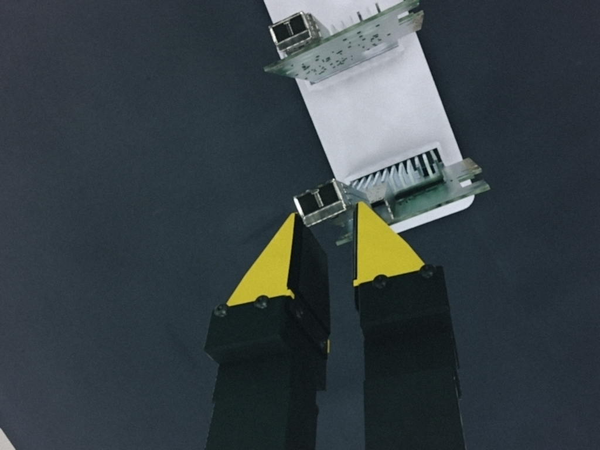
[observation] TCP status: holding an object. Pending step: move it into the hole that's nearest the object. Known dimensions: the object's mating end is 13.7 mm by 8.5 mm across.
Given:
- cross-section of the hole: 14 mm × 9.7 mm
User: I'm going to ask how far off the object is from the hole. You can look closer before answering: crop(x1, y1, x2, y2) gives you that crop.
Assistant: crop(290, 170, 420, 300)
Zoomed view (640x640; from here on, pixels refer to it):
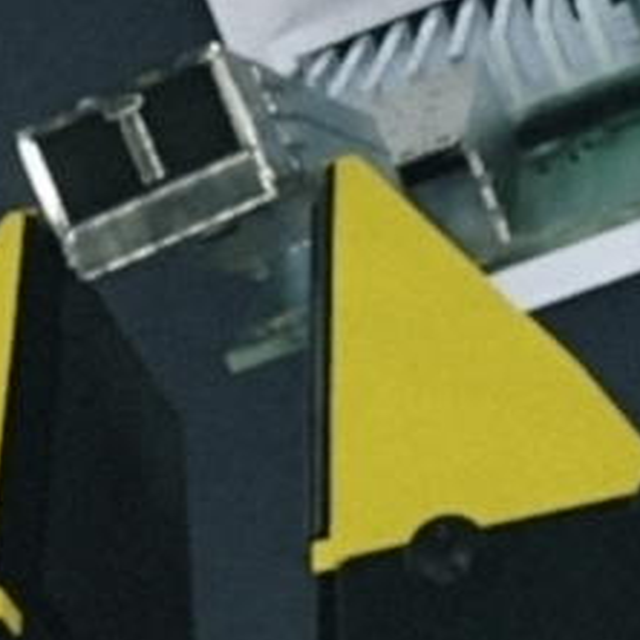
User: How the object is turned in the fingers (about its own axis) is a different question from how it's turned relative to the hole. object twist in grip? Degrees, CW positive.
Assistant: -11°
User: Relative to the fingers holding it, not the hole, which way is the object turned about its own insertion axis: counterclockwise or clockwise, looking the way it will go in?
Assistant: Counterclockwise
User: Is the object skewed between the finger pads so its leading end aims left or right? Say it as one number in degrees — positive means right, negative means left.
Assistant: 0
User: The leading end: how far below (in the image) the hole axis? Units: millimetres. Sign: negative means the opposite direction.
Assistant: -2.9
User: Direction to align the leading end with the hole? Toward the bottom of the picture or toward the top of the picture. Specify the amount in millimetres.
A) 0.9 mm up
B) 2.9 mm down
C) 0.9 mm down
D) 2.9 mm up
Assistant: B
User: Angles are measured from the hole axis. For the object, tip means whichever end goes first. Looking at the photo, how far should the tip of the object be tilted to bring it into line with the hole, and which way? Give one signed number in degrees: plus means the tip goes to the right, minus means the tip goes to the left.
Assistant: -6°
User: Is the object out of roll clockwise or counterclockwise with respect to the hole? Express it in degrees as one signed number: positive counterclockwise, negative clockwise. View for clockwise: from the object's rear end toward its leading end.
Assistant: +3
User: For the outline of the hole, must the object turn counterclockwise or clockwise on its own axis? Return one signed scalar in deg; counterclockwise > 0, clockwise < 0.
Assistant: -3
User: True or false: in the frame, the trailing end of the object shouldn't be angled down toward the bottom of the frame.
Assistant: False
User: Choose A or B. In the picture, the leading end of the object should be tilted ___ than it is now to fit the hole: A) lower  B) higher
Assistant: B
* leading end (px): (317, 198)
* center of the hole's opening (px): (401, 227)
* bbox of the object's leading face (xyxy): [219, 114, 417, 281]
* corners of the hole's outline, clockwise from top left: (297, 203), (461, 140), (506, 252), (343, 313)
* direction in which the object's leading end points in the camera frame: [0.28, 0.02, 0.96]
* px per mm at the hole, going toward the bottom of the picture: 12.2
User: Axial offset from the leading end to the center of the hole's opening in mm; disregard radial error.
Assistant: Unclear from nearly end-on: about 0 to 12 mm. A side view would settle it.
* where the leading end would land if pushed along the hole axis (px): (321, 189)
